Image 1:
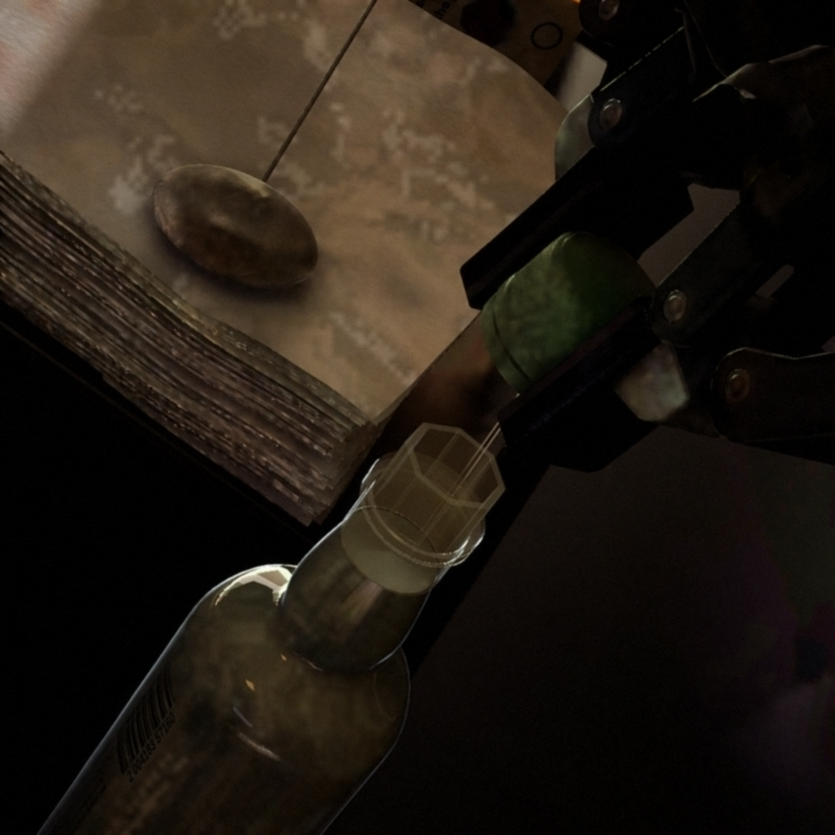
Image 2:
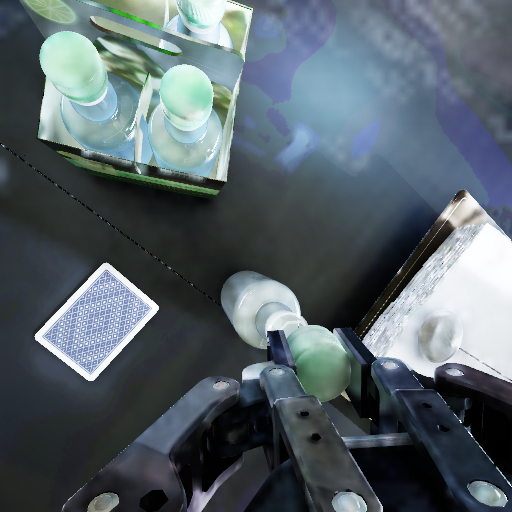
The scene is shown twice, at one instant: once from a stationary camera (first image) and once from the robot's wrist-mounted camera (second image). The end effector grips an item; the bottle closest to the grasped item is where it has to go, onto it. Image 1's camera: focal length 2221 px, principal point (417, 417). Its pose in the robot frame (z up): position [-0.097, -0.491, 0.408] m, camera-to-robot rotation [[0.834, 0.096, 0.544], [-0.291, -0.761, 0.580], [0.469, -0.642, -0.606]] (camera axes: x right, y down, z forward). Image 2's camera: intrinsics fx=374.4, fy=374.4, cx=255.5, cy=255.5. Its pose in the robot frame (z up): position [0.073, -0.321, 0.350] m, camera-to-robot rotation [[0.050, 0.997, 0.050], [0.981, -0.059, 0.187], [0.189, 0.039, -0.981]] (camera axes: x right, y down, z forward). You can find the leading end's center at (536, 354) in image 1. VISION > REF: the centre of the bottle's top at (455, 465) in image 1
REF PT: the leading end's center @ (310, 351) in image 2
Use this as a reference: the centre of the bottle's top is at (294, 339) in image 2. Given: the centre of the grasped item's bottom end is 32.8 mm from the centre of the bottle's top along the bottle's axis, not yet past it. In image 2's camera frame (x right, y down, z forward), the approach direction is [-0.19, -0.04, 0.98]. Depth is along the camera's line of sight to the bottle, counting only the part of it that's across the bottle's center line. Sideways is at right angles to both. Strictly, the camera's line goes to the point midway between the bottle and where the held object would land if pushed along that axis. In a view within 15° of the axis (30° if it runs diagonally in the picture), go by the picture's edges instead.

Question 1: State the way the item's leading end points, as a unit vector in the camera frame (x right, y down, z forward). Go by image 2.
[-0.07, -0.18, 0.98]

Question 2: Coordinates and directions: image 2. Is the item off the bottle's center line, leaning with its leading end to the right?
Yes

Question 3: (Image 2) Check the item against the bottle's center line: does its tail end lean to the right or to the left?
Left

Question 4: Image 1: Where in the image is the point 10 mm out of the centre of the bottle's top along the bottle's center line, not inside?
(482, 430)

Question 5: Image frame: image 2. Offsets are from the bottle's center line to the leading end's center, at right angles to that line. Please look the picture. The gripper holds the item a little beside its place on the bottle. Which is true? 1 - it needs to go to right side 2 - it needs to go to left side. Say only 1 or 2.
1

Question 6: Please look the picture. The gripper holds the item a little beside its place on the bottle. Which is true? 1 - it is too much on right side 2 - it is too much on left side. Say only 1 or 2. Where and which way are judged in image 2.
2

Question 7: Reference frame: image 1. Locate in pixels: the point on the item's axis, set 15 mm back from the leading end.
(594, 305)

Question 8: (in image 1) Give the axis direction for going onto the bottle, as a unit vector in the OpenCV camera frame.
[-0.47, 0.64, 0.61]

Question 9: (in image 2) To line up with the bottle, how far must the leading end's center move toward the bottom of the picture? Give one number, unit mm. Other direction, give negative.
3.0

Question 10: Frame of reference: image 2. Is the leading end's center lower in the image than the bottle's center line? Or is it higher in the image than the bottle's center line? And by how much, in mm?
3.0 mm higher

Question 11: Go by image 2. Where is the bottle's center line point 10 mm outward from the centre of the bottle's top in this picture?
(300, 344)

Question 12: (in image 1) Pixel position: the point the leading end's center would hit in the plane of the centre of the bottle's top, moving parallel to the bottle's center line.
(445, 475)

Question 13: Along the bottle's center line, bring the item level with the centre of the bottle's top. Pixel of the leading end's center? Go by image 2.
(289, 333)

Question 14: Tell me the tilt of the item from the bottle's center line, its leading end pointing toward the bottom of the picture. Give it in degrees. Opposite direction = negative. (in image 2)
-8.1

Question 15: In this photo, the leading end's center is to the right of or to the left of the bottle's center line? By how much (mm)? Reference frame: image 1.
0.4 mm left
